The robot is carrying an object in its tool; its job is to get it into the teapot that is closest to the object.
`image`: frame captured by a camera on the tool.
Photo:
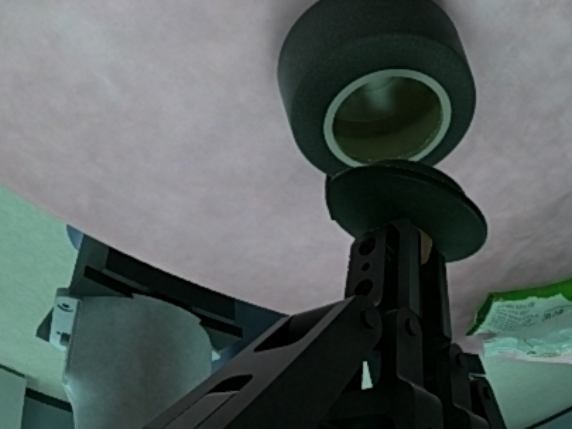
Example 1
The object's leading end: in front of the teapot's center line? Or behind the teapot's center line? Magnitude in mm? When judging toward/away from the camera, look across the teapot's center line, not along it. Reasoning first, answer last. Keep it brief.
Leading end at (412, 194), teapot at (389, 124)
Gap along the axis ≈ 42.2 mm
Pushed straight in, it lands at (389, 124)
Its miss has a component of 0.2 px away from the viewer
Scale that way ≈ 1.69 px/mm
Offset = 0.2 / 1.69 = 0.1 mm
Answer: 0.1 mm behind

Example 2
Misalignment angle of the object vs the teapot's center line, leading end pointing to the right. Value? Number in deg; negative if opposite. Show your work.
Leading end at (412, 194)
10 mm back along its center line: (405, 216)
If it were straight, that would be at (419, 215)
The difference has a component of 13.7 px to the left
At about 2.77 px/mm, that's 13.7 / 2.77 = 4.9 mm
Its tail end leans asin(4.9 / 10) = 29° that way, so its leading end points to the right
Answer: 29

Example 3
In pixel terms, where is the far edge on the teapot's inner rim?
(401, 162)

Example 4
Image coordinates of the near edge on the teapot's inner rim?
(374, 80)

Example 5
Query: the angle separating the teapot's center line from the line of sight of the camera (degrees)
41

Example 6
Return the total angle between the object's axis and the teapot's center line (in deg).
30
